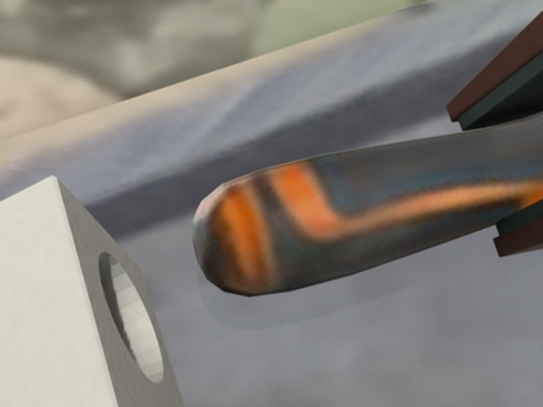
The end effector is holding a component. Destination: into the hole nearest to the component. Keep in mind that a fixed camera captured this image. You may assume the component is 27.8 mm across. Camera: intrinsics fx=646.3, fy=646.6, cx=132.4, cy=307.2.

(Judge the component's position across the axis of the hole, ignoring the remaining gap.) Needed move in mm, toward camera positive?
13 mm
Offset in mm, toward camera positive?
-13 mm
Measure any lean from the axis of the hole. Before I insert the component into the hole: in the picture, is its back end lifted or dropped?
Dropped
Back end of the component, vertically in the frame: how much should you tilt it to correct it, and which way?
10°, up
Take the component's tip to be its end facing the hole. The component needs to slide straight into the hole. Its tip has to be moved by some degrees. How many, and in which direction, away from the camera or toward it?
11 degrees, away from the camera.
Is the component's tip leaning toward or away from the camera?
It's leaning toward the camera.
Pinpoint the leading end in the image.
(195, 251)
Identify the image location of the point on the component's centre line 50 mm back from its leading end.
(415, 195)
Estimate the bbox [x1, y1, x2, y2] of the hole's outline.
[98, 251, 163, 383]
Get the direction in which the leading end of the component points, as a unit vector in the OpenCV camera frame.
[-0.97, 0.24, 0.04]
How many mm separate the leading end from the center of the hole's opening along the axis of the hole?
16 mm
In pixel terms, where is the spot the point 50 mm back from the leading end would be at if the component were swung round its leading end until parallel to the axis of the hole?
(416, 151)
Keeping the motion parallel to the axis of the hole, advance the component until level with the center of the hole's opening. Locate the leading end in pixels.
(130, 280)
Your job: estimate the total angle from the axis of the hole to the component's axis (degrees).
15°
